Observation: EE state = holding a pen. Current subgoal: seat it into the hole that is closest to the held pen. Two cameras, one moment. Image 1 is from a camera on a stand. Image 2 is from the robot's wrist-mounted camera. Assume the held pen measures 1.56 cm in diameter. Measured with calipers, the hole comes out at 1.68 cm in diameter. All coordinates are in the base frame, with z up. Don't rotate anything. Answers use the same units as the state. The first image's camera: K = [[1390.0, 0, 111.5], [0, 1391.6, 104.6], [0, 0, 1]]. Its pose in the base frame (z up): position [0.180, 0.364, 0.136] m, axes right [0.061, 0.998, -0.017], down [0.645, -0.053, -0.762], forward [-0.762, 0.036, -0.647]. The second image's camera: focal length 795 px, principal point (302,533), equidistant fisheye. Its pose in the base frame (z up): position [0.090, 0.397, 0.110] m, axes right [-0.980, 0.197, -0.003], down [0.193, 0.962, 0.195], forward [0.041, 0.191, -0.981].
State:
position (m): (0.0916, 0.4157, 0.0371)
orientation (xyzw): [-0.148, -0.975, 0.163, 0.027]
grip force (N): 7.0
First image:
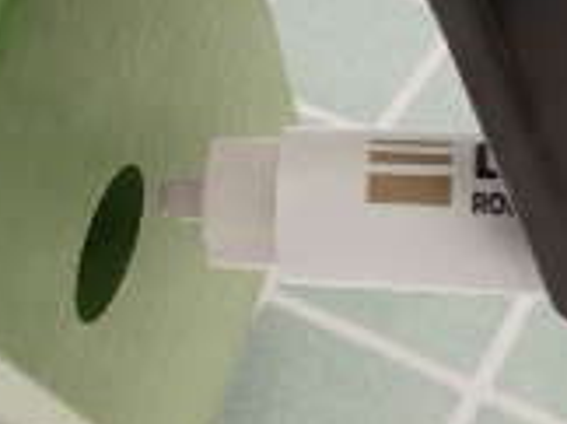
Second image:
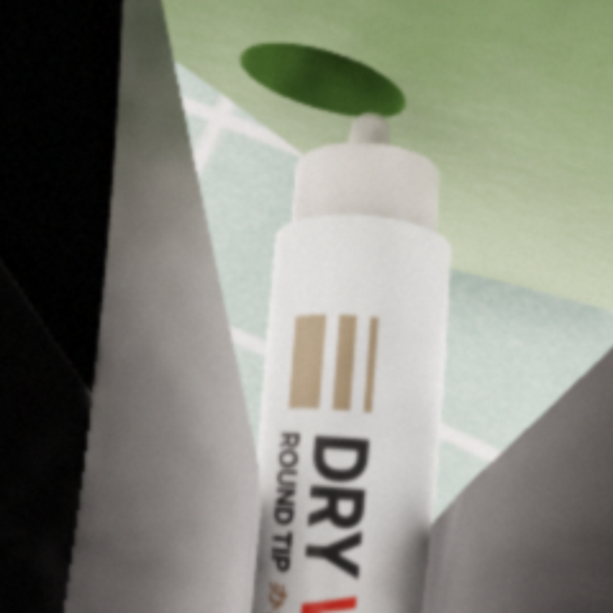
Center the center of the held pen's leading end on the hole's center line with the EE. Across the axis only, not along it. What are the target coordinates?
(0.0965, 0.4131, 0.0347)
